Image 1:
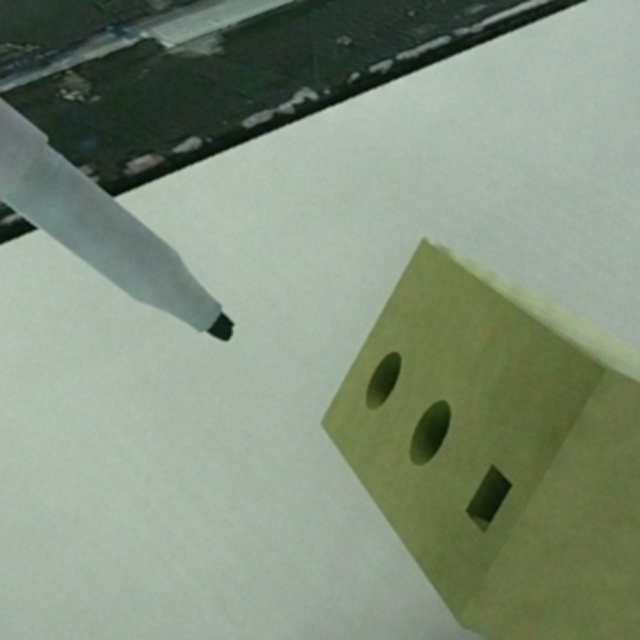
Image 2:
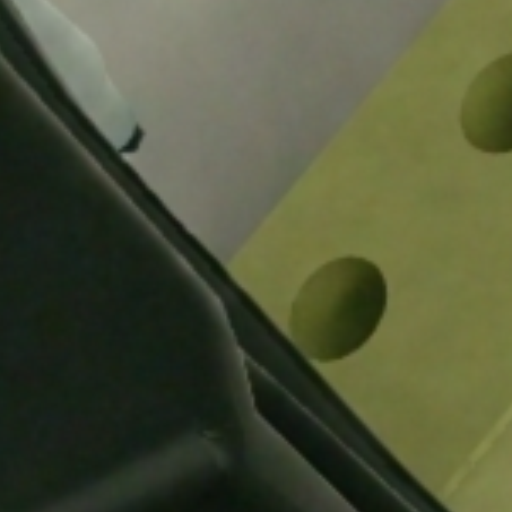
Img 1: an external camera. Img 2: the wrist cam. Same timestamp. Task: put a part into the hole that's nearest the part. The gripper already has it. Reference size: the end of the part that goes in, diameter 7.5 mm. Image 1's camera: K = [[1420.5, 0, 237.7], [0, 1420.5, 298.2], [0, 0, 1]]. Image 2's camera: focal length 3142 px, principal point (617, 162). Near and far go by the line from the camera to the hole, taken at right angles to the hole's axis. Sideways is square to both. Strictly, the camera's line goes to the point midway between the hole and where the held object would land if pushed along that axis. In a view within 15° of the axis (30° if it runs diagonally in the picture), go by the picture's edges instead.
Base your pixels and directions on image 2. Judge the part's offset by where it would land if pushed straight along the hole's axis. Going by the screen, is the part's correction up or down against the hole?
The correction is down on the screen.
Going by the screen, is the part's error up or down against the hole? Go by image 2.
The error is up on the screen.
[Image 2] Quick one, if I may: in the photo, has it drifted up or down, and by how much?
Up, 0.7 mm
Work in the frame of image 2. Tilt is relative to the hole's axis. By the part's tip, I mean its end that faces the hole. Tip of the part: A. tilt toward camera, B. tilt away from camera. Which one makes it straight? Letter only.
A
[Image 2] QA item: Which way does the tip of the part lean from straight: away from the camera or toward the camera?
The tip leans 12° away from the camera.
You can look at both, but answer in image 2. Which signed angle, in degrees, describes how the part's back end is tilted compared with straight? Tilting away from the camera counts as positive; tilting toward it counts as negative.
-12°
